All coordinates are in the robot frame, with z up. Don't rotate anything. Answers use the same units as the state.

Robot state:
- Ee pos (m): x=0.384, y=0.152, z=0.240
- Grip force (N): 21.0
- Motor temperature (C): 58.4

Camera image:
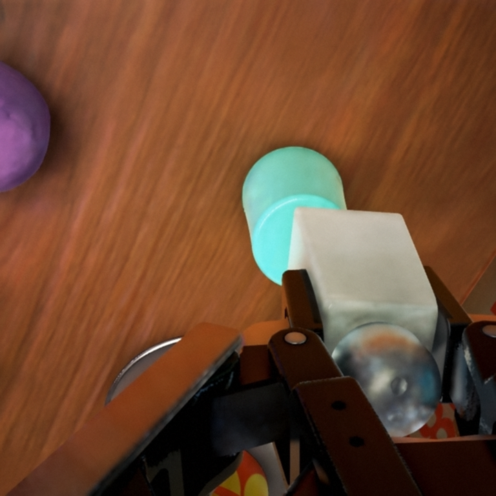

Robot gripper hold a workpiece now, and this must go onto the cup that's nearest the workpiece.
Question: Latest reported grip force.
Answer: 21.0 N
